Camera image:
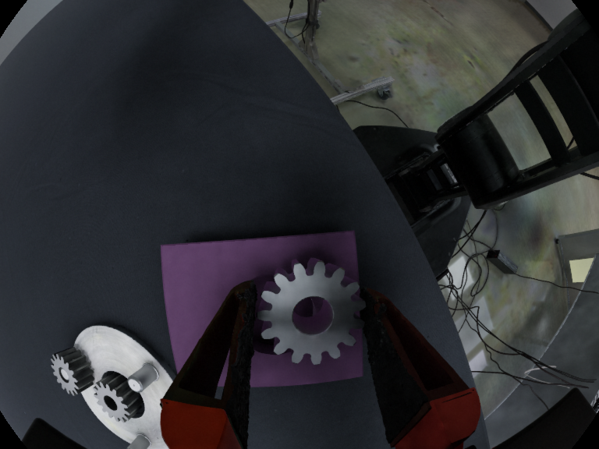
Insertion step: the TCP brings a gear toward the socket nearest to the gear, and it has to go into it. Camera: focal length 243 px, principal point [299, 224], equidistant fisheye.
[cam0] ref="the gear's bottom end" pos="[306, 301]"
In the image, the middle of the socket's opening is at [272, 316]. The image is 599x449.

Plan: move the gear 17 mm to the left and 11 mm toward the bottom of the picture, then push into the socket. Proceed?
No. Tilt the gear's rear end 2° toward the top of the picture, pivoting on its leading end. Then make that move, and slide it straight in.
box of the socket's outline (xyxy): [230, 274, 315, 354]
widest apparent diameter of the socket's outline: 85 px
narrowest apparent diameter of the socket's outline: 80 px
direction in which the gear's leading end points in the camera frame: [-0.07, 0.09, 0.99]
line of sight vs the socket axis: 15°
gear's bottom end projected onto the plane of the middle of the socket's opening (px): [304, 296]
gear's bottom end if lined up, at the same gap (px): [270, 324]
